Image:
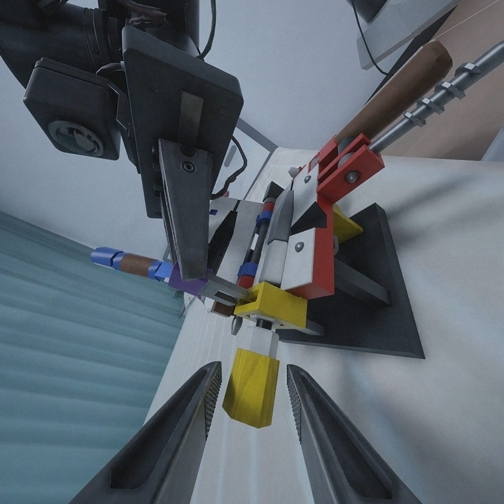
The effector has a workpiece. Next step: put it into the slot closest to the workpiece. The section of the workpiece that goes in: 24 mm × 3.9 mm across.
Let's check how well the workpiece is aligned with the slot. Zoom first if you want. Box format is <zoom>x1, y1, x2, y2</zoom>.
<zoom>160, 230, 310, 380</zoom>
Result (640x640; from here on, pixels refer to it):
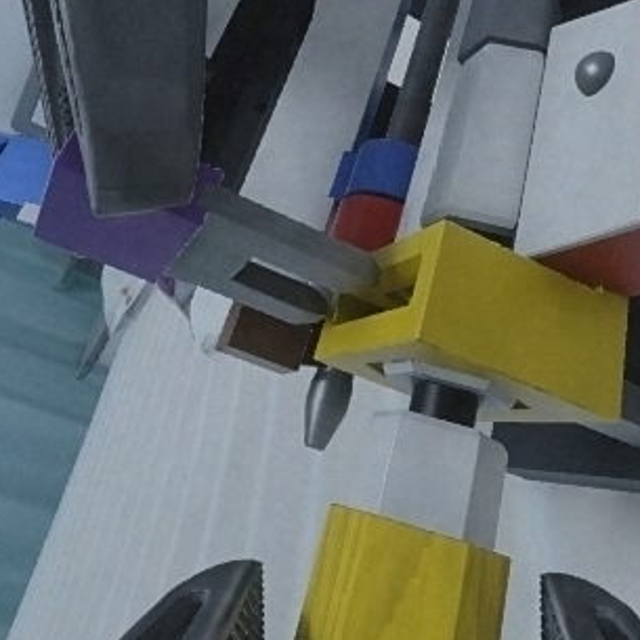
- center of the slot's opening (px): (372, 293)
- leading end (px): (347, 299)
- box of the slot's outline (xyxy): [331, 253, 422, 326]
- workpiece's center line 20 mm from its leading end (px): (219, 245)
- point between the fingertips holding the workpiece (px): (127, 225)
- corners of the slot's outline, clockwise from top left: (343, 285), (422, 253), (410, 303), (331, 326)
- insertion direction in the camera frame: [0.85, 0.44, 0.27]
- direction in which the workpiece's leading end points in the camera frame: [0.85, 0.45, 0.27]
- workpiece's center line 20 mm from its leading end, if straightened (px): (219, 246)
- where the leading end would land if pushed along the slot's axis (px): (351, 301)
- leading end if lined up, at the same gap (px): (367, 291)

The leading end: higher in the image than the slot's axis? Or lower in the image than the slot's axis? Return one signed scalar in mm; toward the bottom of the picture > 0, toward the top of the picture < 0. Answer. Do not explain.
2.1

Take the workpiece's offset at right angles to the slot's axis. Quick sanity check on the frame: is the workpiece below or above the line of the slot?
Below

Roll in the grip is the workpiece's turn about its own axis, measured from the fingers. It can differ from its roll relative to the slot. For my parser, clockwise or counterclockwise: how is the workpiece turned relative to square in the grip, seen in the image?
counterclockwise

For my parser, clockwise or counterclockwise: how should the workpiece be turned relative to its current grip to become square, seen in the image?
clockwise

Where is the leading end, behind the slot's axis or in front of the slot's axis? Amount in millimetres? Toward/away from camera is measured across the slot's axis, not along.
6.6 mm behind

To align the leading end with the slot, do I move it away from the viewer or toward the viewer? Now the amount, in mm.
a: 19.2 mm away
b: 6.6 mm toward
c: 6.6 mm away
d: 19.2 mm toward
b

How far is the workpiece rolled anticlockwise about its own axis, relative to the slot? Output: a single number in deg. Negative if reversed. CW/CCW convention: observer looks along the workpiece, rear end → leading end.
8

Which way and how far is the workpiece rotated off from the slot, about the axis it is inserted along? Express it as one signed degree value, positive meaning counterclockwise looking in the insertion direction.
+8°
